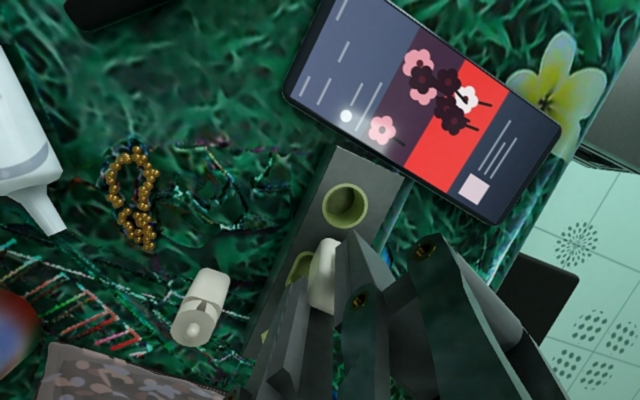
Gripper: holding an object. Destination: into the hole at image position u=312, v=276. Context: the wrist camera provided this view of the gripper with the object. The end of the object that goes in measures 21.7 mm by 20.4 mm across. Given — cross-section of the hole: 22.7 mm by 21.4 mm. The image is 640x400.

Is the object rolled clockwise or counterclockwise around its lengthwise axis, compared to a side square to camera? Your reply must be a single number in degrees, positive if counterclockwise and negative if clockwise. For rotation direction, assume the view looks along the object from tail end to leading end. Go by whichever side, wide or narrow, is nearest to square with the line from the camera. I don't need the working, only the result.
-28
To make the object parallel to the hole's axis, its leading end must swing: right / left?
left
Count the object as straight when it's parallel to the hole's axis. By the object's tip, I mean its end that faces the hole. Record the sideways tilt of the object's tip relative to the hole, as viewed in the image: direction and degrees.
Right, 9°
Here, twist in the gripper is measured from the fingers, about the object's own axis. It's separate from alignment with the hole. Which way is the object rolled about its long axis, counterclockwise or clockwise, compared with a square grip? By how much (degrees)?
23° counterclockwise
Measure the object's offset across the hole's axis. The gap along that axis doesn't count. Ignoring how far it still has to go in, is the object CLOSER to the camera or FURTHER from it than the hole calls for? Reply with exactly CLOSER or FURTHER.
CLOSER
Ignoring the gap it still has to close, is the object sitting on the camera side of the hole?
Yes
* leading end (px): (332, 259)
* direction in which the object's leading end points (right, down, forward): [0.01, -0.25, 0.97]
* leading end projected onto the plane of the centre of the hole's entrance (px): (331, 256)
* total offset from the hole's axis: 15.5 mm
